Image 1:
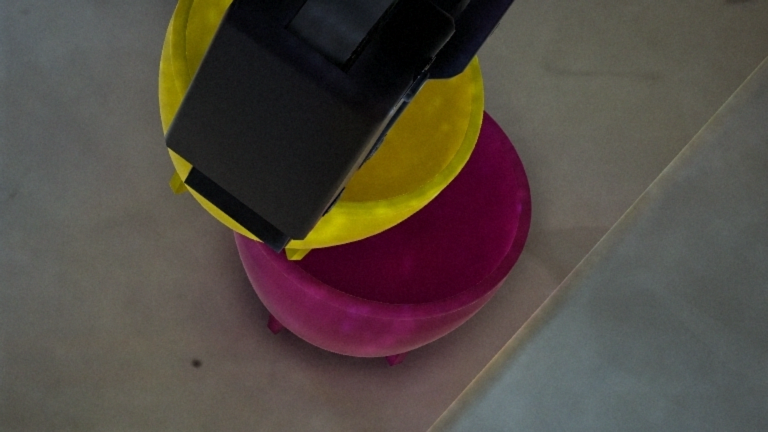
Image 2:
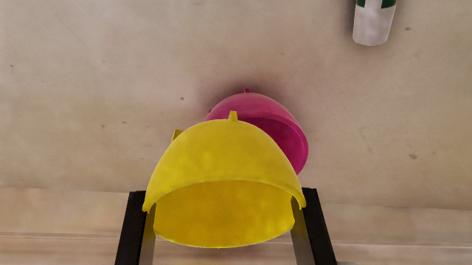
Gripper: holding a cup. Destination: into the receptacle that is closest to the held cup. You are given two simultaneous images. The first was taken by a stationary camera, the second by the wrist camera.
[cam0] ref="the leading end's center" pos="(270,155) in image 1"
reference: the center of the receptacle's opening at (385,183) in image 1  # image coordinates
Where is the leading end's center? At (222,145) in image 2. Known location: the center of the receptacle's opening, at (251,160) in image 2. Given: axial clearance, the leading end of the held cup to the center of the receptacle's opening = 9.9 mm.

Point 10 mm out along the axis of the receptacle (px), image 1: (397,154)
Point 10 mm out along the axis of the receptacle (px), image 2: (253,174)
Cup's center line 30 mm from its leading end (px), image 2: (225,208)
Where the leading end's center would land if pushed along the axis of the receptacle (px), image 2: (221,131)
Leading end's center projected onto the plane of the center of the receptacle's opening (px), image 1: (260,184)

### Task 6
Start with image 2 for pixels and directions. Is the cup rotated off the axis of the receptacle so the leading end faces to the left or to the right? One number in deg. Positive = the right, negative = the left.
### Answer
1

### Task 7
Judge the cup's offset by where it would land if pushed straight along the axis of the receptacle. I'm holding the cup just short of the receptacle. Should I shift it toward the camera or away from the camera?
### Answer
I should shift it away from the camera.

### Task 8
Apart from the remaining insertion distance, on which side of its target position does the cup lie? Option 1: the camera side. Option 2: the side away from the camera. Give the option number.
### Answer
1

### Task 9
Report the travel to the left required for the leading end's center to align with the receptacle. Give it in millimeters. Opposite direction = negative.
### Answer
-12.8

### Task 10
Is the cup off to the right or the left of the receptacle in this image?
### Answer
The left

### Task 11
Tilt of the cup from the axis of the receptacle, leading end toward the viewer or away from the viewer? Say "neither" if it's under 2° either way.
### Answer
Toward
